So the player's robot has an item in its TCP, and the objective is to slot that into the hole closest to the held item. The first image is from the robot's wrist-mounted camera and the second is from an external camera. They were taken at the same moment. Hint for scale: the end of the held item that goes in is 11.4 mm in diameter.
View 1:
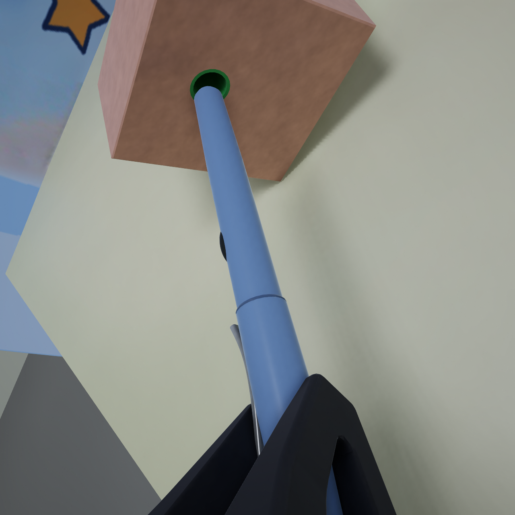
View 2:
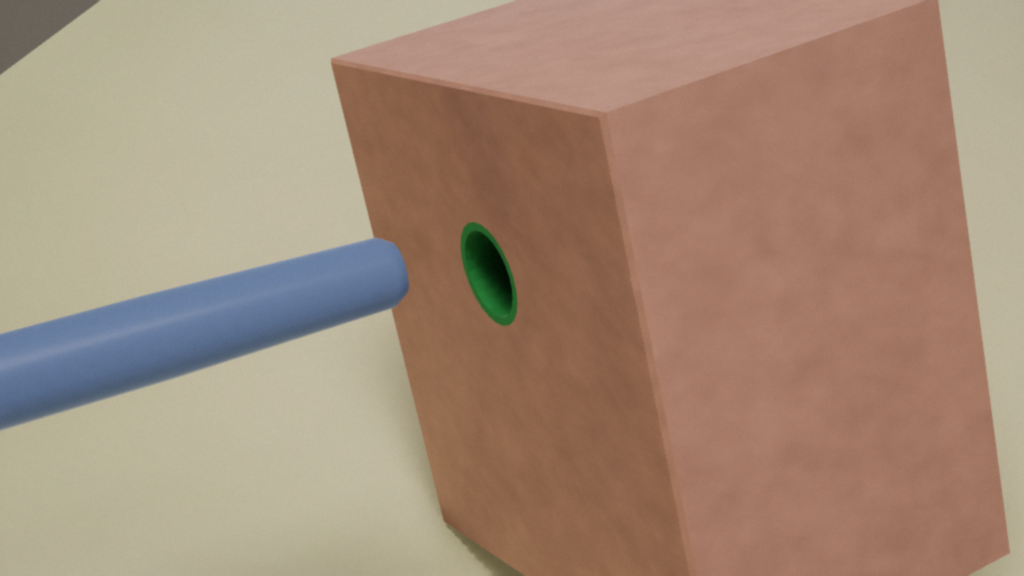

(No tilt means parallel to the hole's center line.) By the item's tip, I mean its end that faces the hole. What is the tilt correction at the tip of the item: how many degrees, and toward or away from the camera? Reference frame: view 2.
3° away from the camera

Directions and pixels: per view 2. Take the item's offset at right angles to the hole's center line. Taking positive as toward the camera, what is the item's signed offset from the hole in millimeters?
+8.1 mm

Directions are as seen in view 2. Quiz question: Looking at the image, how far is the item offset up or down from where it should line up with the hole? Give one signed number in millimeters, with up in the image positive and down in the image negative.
+5.2 mm

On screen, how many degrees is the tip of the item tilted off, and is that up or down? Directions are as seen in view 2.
4°, down

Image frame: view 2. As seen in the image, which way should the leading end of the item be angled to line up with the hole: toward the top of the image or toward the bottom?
top

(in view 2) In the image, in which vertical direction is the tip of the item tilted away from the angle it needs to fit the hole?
Down
